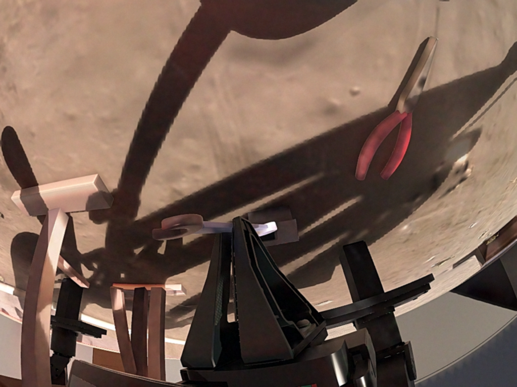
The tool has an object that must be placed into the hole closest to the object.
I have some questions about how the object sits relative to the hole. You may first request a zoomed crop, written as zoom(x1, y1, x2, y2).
zoom(230, 180, 330, 280)
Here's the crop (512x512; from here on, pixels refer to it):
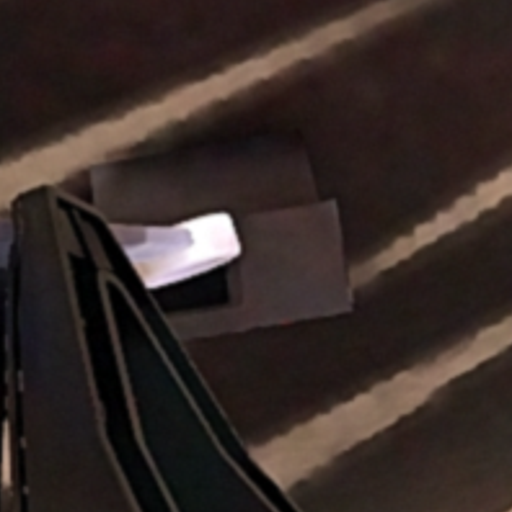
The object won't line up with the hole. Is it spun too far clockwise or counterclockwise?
It's spun 11.4° too far counterclockwise.
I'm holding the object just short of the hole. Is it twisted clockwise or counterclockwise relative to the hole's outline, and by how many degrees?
Counterclockwise, 11.4 degrees.
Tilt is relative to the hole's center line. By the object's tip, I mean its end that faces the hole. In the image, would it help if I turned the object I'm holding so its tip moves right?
No
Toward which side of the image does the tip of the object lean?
Right
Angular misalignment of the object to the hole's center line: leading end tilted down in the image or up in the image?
up
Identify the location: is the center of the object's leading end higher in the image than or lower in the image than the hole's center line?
higher
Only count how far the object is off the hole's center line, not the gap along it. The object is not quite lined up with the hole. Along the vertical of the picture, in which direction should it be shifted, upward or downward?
Downward
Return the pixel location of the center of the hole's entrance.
[177, 288]
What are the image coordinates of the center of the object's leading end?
[203, 250]
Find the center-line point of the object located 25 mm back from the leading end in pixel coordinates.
[147, 252]
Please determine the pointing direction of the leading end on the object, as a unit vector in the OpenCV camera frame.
[0.38, 0.14, 0.91]
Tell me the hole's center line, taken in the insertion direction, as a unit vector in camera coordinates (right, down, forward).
[0.05, 0.21, 0.98]
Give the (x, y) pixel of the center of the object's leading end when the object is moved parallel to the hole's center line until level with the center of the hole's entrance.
[203, 255]
